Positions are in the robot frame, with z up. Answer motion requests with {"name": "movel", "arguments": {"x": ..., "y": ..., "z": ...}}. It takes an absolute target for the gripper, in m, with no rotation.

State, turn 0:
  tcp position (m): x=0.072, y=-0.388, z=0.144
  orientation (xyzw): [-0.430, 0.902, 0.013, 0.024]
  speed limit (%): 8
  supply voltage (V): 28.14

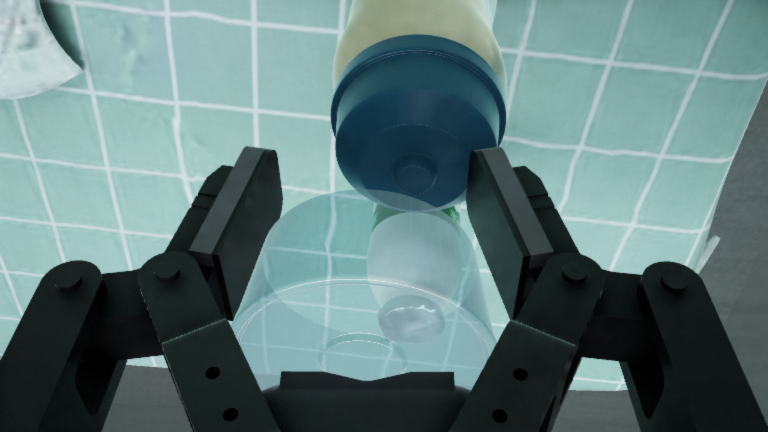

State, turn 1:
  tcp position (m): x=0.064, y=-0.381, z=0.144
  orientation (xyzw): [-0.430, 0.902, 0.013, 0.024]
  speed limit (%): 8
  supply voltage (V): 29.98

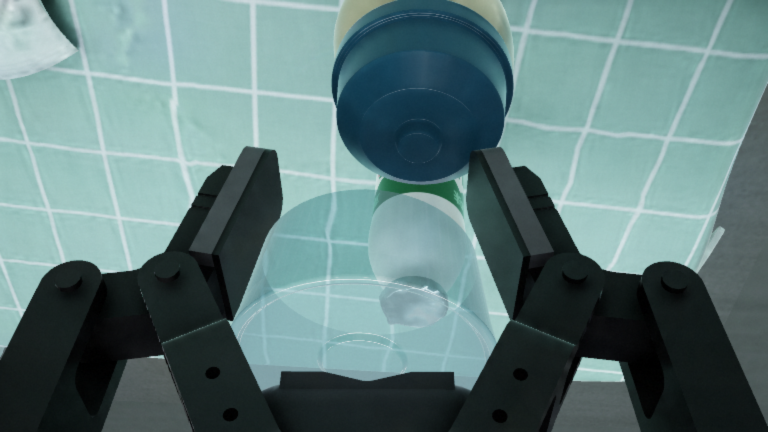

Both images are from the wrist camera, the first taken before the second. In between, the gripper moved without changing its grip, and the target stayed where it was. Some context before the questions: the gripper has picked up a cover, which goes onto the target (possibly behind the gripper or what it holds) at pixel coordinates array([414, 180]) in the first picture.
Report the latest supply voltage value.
29.98 V
